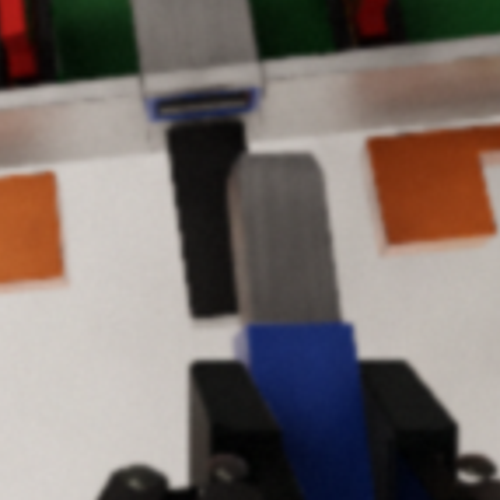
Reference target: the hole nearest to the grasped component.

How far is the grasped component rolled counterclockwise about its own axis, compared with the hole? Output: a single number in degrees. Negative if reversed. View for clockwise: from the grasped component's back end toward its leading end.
-9
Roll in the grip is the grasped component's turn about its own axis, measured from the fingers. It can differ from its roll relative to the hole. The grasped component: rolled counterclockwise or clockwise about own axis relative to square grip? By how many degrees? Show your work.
Across its leading end, its midline runs from (233, 158) to (310, 157)
Square in the fingers, that would run from (233, 158) to (310, 157)
So it's rolled about 0°
Final answer: 0 deg
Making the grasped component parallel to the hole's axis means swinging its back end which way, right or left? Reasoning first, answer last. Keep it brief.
Leading end at (271, 158)
30 mm back along its center line: (297, 386)
If it were straight, that would be at (309, 386)
The difference has a component of 12.1 px left
At about 7.73 px/mm, that's 12.1 / 7.73 = 1.6 mm
Its back end leans asin(1.6 / 30) = 3° that way, so its leading end points right
Final answer: right
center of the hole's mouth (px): (204, 105)
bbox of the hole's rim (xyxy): [158, 91, 250, 118]
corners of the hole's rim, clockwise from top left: (158, 101), (250, 91), (248, 109), (160, 118)
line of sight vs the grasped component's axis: 76 deg
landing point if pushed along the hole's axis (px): (261, 95)
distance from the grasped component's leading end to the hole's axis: 8.7 mm
